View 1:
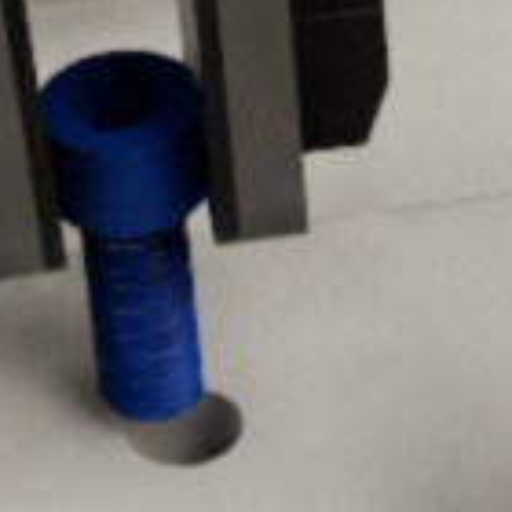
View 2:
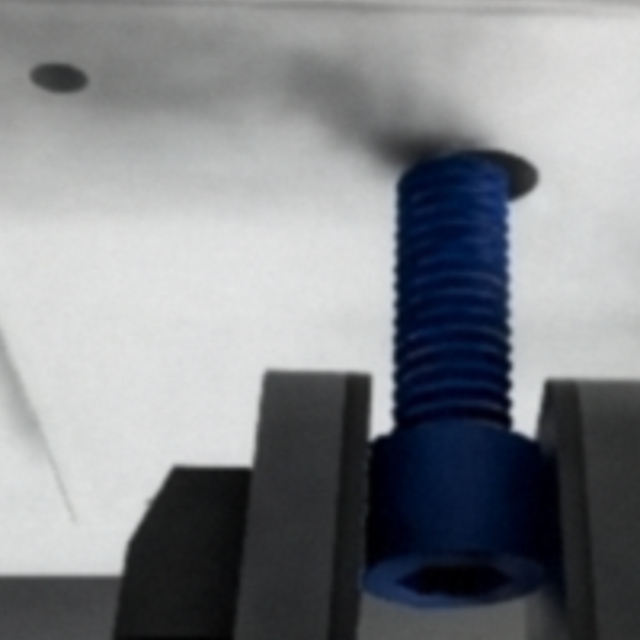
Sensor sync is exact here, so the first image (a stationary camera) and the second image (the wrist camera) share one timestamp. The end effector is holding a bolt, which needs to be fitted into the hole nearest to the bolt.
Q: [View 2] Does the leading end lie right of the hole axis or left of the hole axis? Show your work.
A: Leading end at (452, 181), hole at (477, 179)
Gap along the axis ≈ 1.6 mm
Pushed straight in, it lands at (452, 161)
Its miss has a component of 25.1 px left
Scale that way ≈ 13.55 px/mm
Offset = 25.1 / 13.55 = 1.9 mm
So: Left

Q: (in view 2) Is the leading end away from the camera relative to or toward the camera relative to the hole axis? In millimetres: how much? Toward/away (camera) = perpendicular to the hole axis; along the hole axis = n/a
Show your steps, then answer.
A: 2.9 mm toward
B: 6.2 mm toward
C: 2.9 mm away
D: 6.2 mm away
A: View 2: leading end at (452, 181), hole at (477, 179)
View 1: leading end at (151, 389), hole at (183, 425)
Let g be the gap along the axis, d the offset away from view 2's camera, and s the offset to the right in view 2
s ≈ -1.8 mm
In view 2 it looks 0.1 mm out along the axis: 0.89 g + 0.46 d = 0.1
In view 1 it looks 3.0 mm out along the axis: 0.75 g - 0.66 d + 0.08 s = 3.0
Solving: g = 1.6 mm, d = -2.9 mm
So: A

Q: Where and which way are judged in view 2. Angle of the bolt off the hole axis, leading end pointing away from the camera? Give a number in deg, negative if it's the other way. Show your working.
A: Leading end at (452, 181)
20 mm back along its center line: (452, 453)
If it were straight, that would be at (453, 454)
The difference has a component of 1.0 px toward the camera
At about 5.14 px/mm, that's 1.0 / 5.14 = 0.2 mm
Its back end leans asin(0.2 / 20) = 1° that way, so its leading end points away from the camera
So: 1
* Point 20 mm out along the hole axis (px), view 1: (163, 225)
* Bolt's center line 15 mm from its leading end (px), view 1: (135, 239)
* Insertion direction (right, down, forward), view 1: [0.11, 0.70, 0.71]
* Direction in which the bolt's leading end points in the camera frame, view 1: [0.11, 0.71, 0.70]
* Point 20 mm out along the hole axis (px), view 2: (480, 444)
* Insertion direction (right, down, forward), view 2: [-0.03, -0.81, 0.59]
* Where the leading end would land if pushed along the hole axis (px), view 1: (153, 405)

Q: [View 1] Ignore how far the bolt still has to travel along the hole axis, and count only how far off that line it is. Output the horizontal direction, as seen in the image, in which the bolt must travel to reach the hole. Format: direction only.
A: right

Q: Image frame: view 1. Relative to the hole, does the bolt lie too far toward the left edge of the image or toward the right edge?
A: It lies too far toward the left edge.
